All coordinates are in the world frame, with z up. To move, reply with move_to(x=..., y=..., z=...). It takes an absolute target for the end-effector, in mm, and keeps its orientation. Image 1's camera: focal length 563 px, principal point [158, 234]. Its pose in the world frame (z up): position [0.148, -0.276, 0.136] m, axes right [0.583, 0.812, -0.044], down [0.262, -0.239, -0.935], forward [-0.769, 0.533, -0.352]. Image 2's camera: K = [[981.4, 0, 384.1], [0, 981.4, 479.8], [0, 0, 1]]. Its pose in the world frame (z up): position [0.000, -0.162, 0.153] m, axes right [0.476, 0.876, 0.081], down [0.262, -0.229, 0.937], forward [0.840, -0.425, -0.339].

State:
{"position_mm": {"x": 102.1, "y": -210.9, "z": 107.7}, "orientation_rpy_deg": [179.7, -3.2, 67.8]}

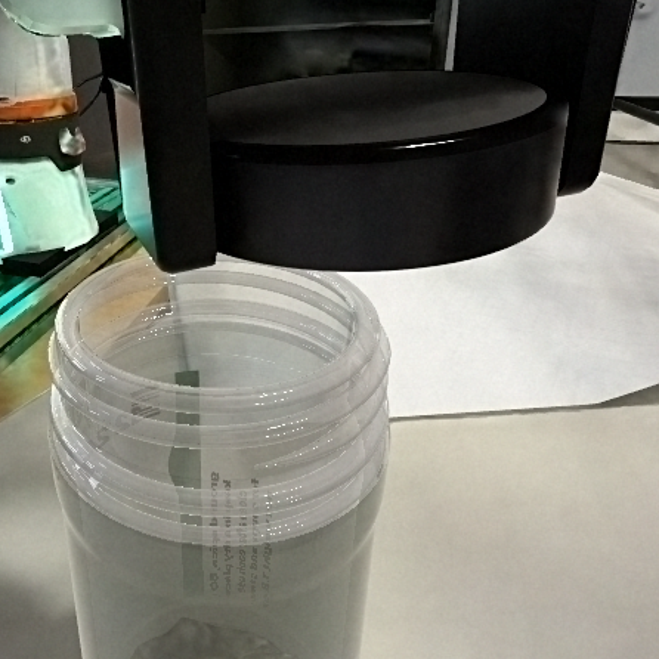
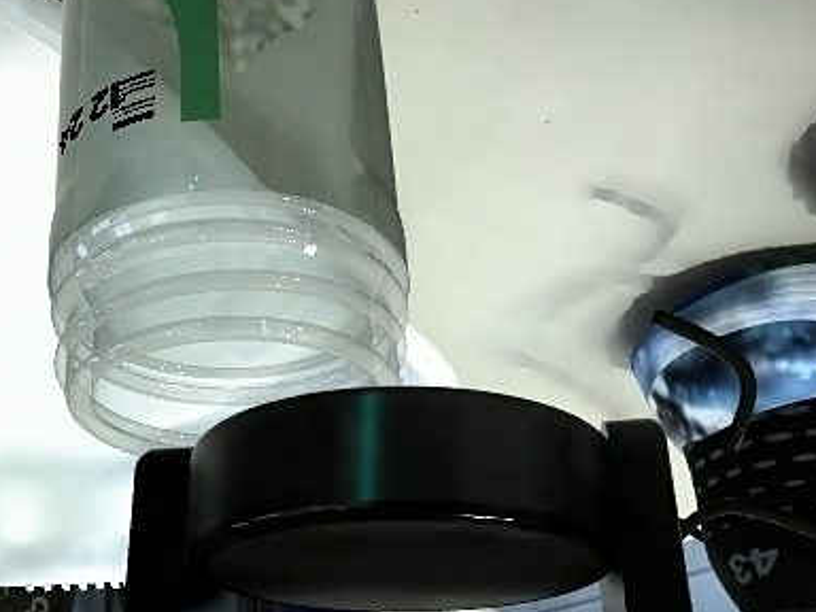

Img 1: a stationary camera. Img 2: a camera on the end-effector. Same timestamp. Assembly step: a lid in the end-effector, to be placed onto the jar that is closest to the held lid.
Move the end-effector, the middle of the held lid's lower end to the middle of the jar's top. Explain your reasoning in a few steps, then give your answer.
Now at {"x": 102.1, "y": -210.9, "z": 107.7}
Move by {"x": -4.1, "y": -20.9, "z": -12.0}
x: 102.1 - 4.1 = 98.0
y: -210.9 - 20.9 = -231.8
z: 107.7 - 12.0 = 95.7
=> move_to(x=98.0, y=-231.8, z=95.7)

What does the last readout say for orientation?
[179.7, -3.2, 67.8]
